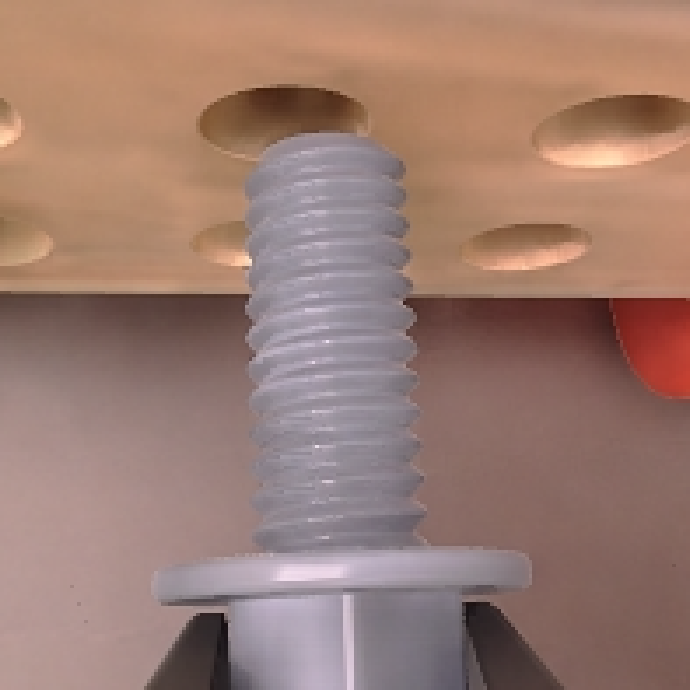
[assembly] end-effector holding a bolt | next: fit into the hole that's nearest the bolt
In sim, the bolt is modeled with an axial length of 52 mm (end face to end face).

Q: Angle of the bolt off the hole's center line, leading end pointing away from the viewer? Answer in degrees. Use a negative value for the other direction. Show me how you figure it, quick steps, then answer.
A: Leading end at (329, 157)
30 mm back along its center line: (342, 464)
If it were straight, that would be at (339, 462)
The difference has a component of 2.5 px away from the viewer
At about 2.03 px/mm, that's 2.5 / 2.03 = 1.2 mm
Its rear end leans asin(1.2 / 30) = 2° that way, so its leading end points toward the viewer
Final answer: -2

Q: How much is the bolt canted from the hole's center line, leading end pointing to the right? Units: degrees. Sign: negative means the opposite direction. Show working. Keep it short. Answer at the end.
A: Leading end at (329, 157)
30 mm back along its center line: (342, 464)
If it were straight, that would be at (339, 462)
The difference has a component of 2.8 px to the right
At about 11.13 px/mm, that's 2.8 / 11.13 = 0.3 mm
Its rear end leans asin(0.3 / 30) = 1° that way, so its leading end points to the left
Final answer: -1

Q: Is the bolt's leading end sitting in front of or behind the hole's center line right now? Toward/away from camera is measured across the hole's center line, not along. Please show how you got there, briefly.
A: Leading end at (329, 157), hole at (284, 125)
Gap along the axis ≈ 4.8 mm
Pushed straight in, it lands at (327, 113)
Its miss has a component of 10.7 px toward the viewer
Scale that way ≈ 4.51 px/mm
Offset = 10.7 / 4.51 = 2.4 mm
Final answer: In front

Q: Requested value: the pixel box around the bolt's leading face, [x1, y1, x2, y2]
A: [255, 127, 401, 184]

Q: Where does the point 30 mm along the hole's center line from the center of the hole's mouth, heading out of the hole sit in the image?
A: (290, 417)

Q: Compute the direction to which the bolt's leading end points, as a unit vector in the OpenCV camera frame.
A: [-0.04, -0.95, 0.31]
